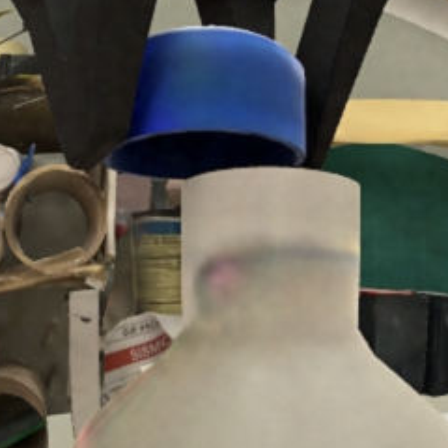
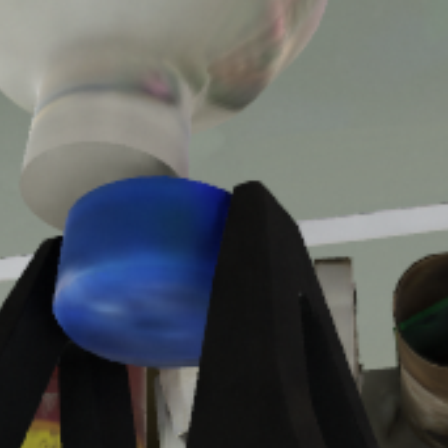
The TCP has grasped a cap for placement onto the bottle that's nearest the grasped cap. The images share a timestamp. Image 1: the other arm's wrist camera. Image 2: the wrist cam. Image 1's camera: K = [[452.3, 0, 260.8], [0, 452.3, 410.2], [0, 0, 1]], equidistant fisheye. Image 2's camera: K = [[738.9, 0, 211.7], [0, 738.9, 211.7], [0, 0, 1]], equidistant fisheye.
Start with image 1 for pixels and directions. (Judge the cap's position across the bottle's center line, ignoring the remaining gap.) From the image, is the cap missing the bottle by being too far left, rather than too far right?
Yes
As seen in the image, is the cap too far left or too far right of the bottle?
Too far left
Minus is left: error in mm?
-9.3 mm
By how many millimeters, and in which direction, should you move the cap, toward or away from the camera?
1.9 mm toward the camera
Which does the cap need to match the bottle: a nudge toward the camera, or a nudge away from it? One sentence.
It needs a nudge toward the camera.
